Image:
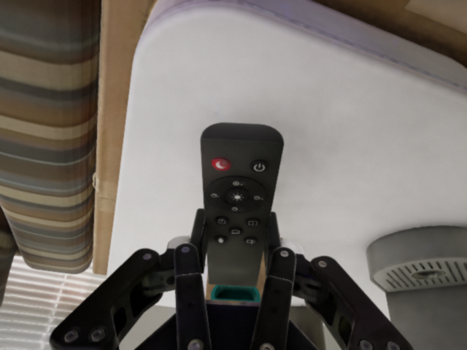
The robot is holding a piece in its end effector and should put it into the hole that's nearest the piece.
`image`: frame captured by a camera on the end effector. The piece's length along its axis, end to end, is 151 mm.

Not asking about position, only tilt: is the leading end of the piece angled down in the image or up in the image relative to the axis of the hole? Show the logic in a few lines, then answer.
Leading end at [233, 277]
50 mm back along its center line: [235, 245]
If it were straight, that would be at [234, 256]
The difference has a component of 11.5 px up in the image
At about 1.42 px/mm, that's 11.5 / 1.42 = 8.1 mm
Its tail end leans asin(8.1 / 50) = 9° that way, so its leading end points down in the image
Answer: down

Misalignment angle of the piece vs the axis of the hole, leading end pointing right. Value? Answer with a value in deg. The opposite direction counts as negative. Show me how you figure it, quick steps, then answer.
Leading end at [233, 277]
50 mm back along its center line: [235, 245]
If it were straight, that would be at [234, 256]
The difference has a component of 1.1 px right
At about 1.48 px/mm, that's 1.1 / 1.48 = 0.7 mm
Its tail end leans asin(0.7 / 50) = 1° that way, so its leading end points left
Answer: -1

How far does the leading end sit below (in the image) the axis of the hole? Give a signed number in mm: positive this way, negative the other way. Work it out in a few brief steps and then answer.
Leading end at [233, 277], hole at [235, 291]
Gap along the axis ≈ 47.0 mm
Pushed straight in, it lands at [232, 292]
Its miss has a component of 1.6 px down in the image
Scale that way ≈ 1.12 px/mm
Offset = 1.6 / 1.12 = 1.4 mm
Answer: 1.4

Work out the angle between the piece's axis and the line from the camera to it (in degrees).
25°

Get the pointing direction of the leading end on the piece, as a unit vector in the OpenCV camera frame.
[-0.03, 0.68, 0.73]

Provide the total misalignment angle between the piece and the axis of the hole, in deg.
9°
